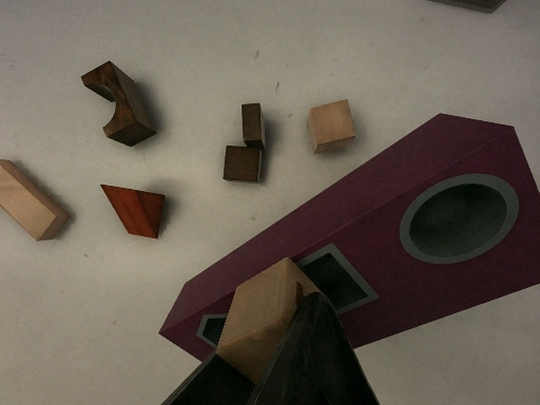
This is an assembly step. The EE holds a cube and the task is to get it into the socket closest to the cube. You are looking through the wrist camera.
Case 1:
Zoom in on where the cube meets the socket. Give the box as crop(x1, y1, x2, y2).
crop(160, 155, 410, 405)
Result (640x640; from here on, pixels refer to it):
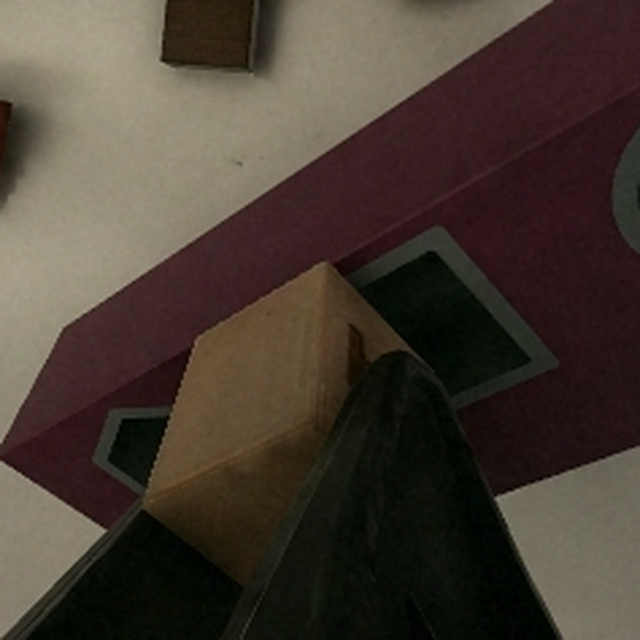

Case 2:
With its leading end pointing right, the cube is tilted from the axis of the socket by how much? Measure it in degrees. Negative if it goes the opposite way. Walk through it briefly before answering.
Leading end at (313, 353)
20 mm back along its center line: (303, 460)
If it were straight, that would be at (308, 464)
The difference has a component of 4.6 px left
At about 6.82 px/mm, that's 4.6 / 6.82 = 0.7 mm
Its rear end leans asin(0.7 / 20) = 2° that way, so its leading end points right
Final answer: +2

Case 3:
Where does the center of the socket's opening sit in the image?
(406, 346)

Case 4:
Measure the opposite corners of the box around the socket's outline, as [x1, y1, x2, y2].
[282, 248, 533, 425]

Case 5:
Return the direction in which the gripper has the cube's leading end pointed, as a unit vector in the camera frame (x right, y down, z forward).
[0.12, -0.42, 0.90]

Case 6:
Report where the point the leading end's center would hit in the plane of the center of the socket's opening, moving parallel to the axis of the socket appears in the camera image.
(313, 345)
